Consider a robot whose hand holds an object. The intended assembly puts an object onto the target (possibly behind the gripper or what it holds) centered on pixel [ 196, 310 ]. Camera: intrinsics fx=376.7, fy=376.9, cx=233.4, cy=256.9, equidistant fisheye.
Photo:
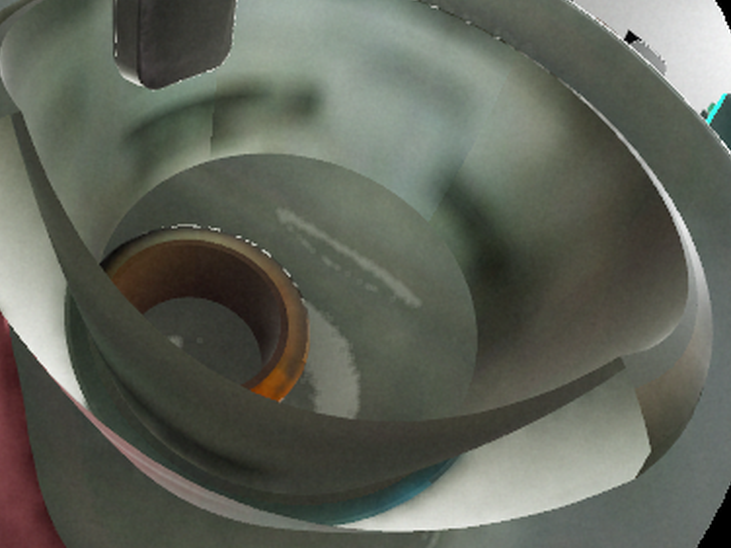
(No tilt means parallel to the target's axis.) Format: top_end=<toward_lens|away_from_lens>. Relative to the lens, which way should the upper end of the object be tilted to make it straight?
top_end=toward_lens

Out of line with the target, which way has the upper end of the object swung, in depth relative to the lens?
Away from the lens

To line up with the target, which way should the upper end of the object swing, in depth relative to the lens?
Toward the lens

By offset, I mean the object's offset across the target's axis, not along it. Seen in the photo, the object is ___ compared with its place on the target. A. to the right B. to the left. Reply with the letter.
A

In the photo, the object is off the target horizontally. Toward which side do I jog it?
The left side

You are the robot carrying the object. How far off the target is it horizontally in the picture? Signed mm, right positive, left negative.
+18.5 mm

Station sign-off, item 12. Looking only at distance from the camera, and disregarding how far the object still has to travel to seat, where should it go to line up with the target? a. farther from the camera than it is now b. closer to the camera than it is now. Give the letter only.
b

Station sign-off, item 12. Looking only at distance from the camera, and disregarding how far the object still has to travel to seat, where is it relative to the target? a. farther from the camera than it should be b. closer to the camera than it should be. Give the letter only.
a

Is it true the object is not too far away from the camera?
No
